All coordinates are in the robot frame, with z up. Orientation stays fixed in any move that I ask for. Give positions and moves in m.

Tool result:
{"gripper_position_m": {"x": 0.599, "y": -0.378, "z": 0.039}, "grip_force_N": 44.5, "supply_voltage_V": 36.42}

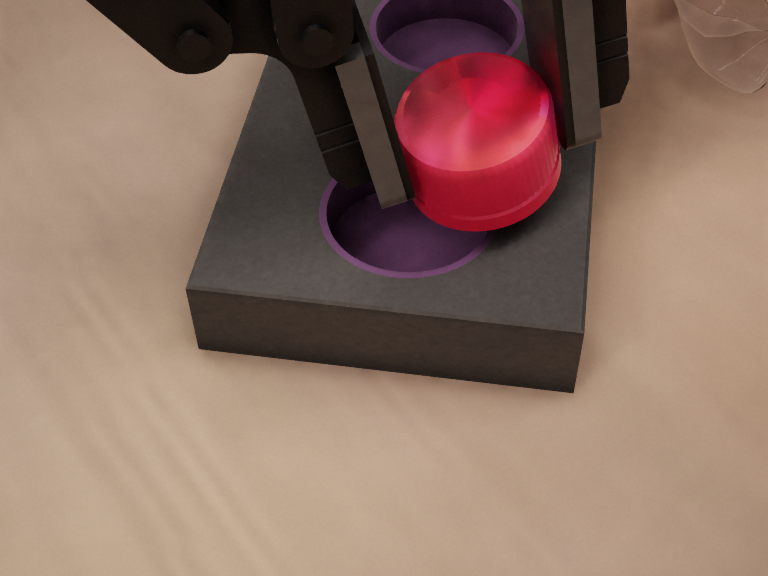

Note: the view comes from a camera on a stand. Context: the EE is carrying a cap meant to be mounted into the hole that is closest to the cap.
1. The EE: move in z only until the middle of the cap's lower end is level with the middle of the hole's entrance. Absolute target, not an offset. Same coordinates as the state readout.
{"x": 0.599, "y": -0.378, "z": 0.030}
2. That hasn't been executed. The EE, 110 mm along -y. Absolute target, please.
{"x": 0.599, "y": -0.488, "z": 0.039}
